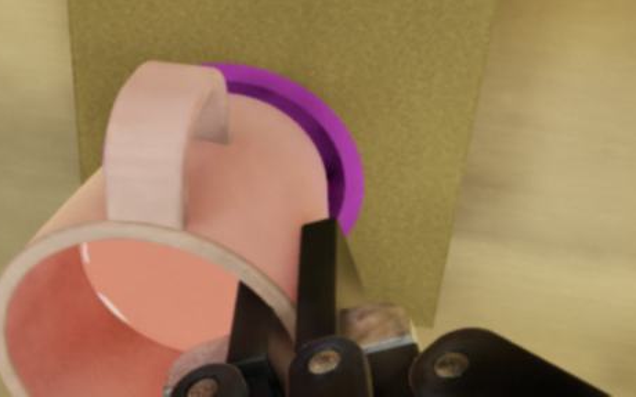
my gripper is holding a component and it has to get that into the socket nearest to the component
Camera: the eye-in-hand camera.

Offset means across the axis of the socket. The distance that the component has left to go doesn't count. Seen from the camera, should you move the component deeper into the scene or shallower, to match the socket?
Deeper
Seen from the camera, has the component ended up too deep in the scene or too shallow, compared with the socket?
Too shallow
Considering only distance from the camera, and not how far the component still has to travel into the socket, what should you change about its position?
Move it farther from the camera
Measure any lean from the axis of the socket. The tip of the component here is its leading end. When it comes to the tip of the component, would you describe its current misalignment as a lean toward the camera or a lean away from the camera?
Away
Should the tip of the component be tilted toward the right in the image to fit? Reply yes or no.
no
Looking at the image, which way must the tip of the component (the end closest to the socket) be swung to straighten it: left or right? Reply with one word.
left
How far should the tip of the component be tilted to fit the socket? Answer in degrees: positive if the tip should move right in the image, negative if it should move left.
-4°
